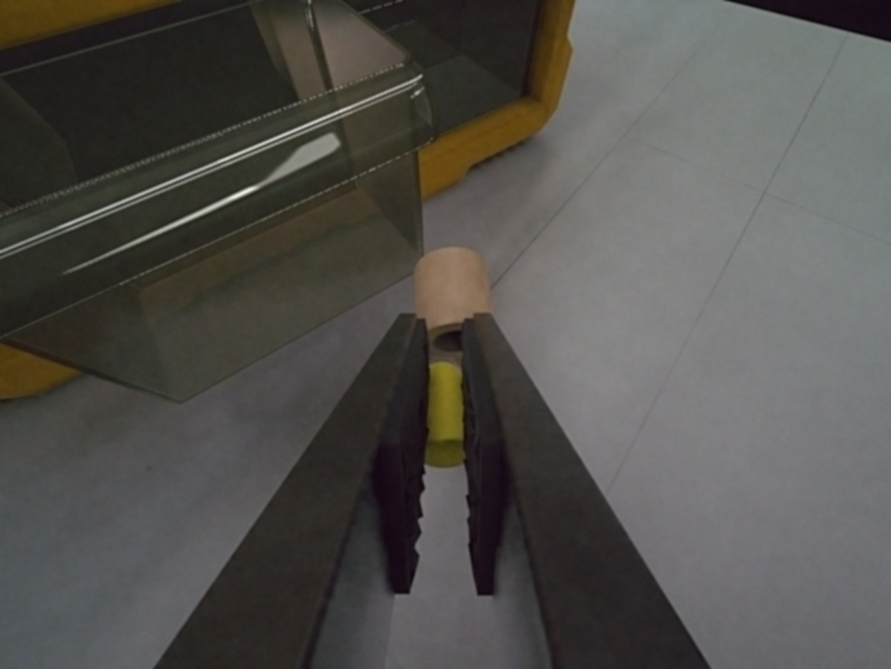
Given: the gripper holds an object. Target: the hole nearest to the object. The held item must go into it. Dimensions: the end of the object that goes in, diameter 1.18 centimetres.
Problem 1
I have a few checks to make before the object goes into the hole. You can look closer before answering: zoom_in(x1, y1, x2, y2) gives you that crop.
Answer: zoom_in(340, 320, 540, 520)
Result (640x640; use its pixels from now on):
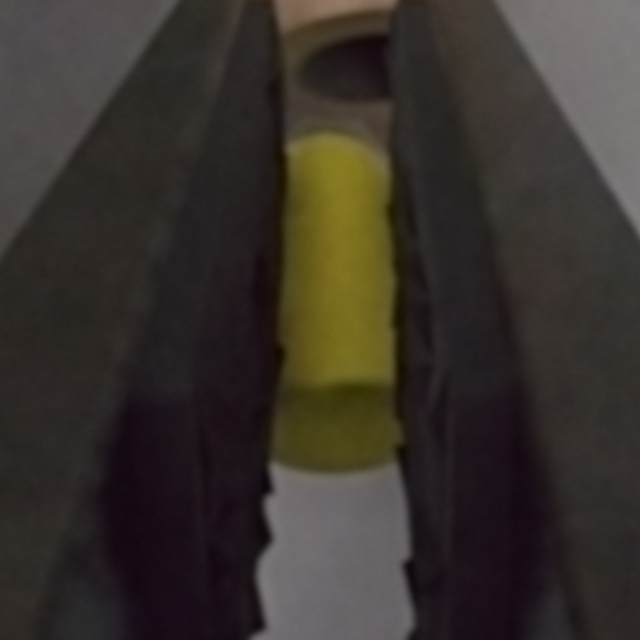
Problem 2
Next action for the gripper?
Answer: Swing the object's back end 19 degrees away from the camera, pivoting on its leading end. Shift the object 5 mm right and 1 mm toward the camera. Then guide it straight in.
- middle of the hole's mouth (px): (375, 69)
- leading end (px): (322, 152)
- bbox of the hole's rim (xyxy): [299, 33, 450, 102]
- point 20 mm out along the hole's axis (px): (398, 310)
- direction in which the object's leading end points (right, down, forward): [-0.07, -0.68, 0.73]
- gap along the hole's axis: 6 mm
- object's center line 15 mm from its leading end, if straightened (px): (335, 339)
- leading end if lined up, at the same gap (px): (382, 142)
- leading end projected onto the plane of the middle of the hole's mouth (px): (317, 80)
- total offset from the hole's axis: 5 mm
